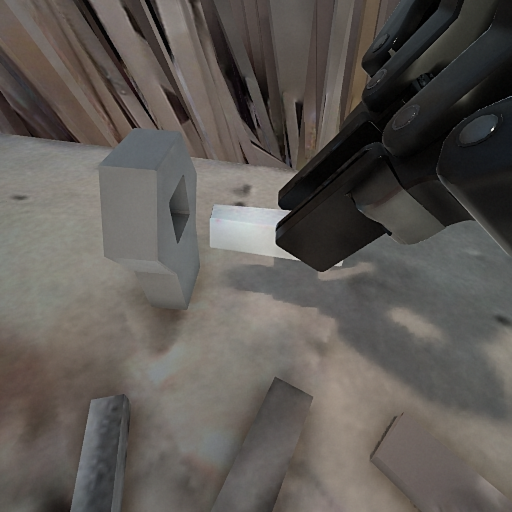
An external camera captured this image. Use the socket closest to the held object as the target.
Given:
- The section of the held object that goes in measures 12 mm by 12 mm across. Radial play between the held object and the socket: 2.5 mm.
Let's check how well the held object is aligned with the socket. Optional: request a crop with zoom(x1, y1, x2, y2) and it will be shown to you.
zoom(140, 150, 280, 290)
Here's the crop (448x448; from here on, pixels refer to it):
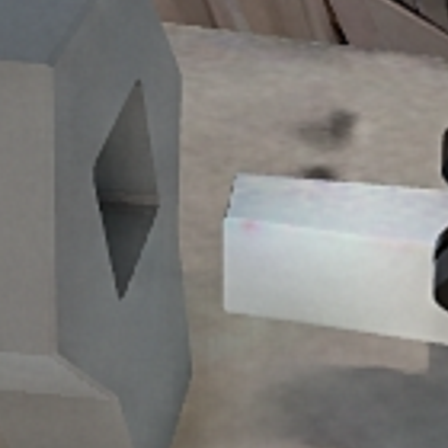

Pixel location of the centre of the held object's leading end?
(225, 241)

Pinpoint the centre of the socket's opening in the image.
(129, 189)

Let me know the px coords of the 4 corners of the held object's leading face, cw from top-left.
(234, 169), (234, 264), (215, 314), (214, 214)

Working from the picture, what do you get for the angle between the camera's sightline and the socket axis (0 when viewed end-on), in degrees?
73

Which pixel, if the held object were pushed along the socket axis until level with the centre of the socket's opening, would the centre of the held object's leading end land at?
(137, 233)

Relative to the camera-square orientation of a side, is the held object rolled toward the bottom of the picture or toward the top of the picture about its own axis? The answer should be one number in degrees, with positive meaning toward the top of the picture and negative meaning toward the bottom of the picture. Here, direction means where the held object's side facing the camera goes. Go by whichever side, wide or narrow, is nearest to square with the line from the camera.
-30

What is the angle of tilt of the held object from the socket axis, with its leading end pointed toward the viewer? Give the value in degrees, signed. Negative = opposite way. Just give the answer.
2

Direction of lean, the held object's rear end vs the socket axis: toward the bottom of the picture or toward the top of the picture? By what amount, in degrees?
1 degree down

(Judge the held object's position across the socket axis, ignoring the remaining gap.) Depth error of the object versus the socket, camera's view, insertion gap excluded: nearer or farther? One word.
farther

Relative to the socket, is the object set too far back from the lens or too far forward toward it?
Too far back from the lens, 3.7 mm.
